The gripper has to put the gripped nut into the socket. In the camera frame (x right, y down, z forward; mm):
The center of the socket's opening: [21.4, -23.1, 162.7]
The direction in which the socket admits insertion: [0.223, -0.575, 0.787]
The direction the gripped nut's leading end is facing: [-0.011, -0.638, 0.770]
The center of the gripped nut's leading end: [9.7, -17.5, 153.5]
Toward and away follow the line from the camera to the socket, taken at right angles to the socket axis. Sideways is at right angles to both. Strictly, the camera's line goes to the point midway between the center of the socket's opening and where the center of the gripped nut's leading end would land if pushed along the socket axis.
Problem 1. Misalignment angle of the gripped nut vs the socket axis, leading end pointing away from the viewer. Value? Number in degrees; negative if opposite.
-0.8
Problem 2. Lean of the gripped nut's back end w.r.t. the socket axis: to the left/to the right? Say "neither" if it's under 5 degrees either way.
right
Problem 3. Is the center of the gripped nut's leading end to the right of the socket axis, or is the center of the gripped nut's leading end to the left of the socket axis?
left
